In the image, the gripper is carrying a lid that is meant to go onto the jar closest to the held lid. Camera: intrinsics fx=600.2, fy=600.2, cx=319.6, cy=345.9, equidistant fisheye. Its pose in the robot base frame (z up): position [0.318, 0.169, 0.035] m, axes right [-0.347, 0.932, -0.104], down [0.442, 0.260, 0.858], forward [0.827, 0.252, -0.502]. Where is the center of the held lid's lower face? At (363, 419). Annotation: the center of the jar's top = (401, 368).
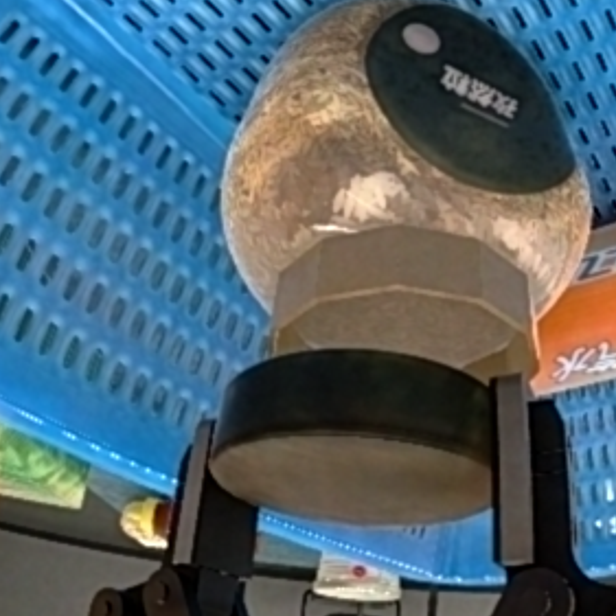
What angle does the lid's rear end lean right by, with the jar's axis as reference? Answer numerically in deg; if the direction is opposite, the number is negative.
0
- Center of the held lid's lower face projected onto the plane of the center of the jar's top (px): (365, 396)
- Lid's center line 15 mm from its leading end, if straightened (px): (358, 481)
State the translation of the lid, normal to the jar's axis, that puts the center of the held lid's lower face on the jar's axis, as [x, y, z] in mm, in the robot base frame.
[-16.5, 0.9, 0.0]
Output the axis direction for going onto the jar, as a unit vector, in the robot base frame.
[0.00, 0.00, -1.00]
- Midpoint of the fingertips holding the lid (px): (360, 416)
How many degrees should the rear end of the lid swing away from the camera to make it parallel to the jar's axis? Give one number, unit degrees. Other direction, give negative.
1
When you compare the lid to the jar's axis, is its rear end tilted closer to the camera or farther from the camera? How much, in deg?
Closer, 1°
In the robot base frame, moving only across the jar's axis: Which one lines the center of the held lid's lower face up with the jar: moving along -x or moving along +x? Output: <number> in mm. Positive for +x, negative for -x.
-16.5
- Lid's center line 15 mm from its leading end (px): (358, 481)
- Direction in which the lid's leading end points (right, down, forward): [0.10, -0.85, 0.51]
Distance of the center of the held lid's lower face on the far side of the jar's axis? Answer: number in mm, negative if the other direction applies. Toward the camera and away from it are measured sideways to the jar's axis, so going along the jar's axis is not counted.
14.7
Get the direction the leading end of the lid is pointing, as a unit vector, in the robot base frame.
[0.01, 0.01, -1.00]
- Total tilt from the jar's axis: 1°
